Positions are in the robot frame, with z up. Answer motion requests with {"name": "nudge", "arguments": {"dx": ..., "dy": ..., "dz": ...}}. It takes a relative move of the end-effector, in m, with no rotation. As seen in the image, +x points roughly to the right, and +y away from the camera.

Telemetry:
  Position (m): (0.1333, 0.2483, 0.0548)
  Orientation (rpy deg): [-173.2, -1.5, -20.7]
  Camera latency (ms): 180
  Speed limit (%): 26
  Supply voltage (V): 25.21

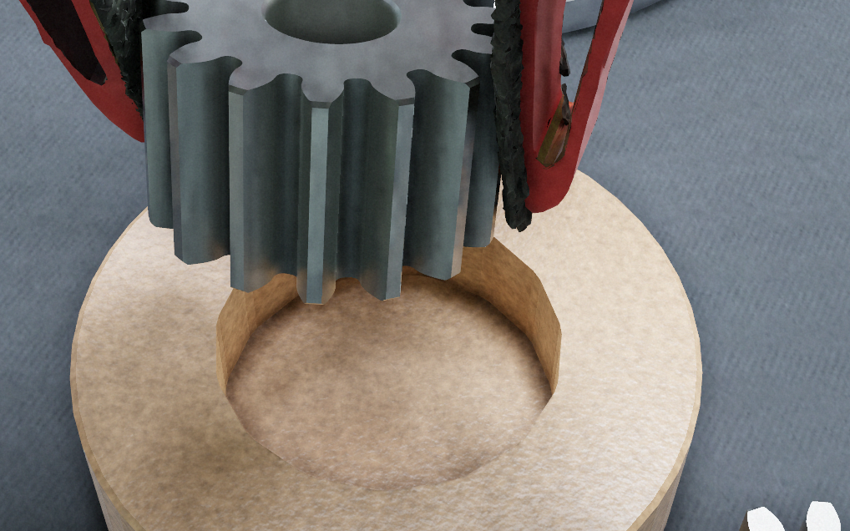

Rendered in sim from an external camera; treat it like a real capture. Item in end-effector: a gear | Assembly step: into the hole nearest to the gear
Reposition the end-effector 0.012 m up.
{"name": "nudge", "arguments": {"dx": 0.0000, "dy": 0.0000, "dz": 0.0120}}
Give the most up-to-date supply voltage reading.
25.21 V
